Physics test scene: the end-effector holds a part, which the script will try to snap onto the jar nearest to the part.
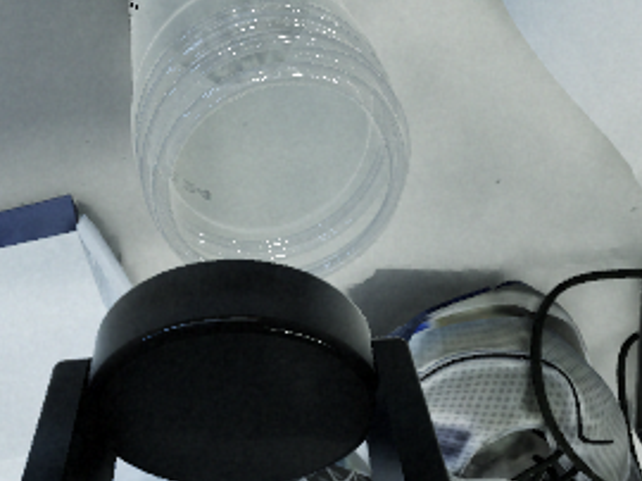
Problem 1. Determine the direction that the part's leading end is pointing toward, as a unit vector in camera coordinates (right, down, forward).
[-0.05, -0.79, 0.62]
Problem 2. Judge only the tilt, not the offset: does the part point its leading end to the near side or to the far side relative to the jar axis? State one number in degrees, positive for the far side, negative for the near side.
1
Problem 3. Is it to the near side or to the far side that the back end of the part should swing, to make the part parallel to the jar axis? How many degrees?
1° to the far side
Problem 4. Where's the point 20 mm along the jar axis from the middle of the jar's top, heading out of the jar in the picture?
(307, 281)
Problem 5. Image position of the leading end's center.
(235, 363)
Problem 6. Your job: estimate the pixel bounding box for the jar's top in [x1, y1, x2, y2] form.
[151, 65, 409, 294]
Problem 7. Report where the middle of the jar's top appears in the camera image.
(282, 199)
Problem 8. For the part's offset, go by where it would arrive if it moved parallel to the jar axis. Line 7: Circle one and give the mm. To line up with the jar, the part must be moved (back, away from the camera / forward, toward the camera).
Forward, toward the camera, 22.8 mm
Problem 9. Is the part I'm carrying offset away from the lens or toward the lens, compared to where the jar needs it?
It's offset away from the lens.
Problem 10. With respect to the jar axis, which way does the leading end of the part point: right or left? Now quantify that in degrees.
7° right
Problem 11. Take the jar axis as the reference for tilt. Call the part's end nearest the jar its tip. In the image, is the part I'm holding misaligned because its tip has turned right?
Yes
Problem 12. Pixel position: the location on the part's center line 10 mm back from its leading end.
(236, 408)
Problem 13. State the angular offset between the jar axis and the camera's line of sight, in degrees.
36
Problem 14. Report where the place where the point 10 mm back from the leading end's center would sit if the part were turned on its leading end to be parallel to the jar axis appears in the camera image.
(243, 407)
